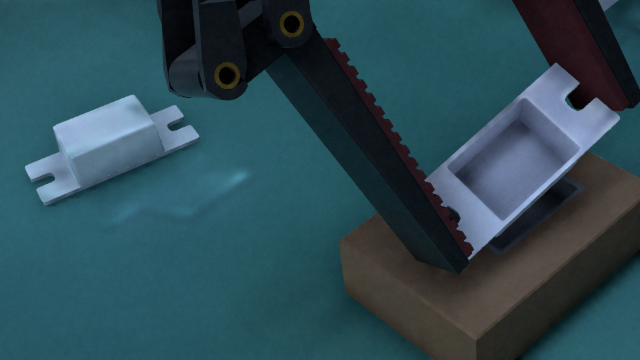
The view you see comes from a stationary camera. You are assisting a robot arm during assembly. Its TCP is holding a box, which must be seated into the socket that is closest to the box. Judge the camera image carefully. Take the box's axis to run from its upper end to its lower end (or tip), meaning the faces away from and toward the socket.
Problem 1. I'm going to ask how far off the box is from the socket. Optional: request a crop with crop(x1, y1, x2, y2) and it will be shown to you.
crop(390, 60, 640, 310)
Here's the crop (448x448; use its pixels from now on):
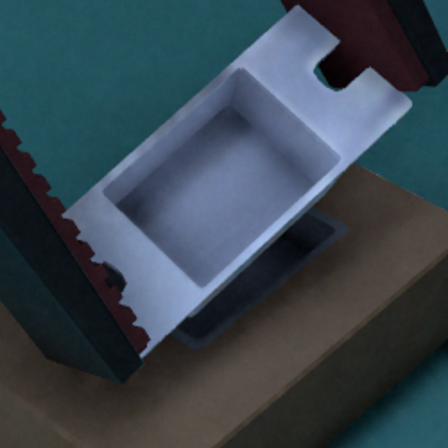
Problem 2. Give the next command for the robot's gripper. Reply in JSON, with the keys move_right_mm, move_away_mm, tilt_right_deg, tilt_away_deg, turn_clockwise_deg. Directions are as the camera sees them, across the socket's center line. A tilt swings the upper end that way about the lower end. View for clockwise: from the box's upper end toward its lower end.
{"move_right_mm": 0.5, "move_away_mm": -0.4, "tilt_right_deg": -8, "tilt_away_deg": 28, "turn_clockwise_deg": -1}
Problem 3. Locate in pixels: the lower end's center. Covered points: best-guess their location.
(208, 206)
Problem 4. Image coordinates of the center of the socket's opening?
(210, 248)
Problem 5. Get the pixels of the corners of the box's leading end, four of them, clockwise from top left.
(87, 222), (227, 96), (329, 191), (189, 321)
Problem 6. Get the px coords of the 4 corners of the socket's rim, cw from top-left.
(83, 267), (221, 165), (338, 230), (199, 341)
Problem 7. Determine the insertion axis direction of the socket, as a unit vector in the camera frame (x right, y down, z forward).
[0.11, 0.74, 0.66]
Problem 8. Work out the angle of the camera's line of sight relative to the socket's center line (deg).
47 deg
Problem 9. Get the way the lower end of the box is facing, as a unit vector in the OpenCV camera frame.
[0.04, 0.34, 0.94]
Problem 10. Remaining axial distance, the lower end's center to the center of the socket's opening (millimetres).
9.1 mm
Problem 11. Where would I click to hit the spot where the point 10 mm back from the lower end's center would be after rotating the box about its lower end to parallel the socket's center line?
(209, 160)
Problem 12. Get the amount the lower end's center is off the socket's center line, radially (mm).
0.6 mm
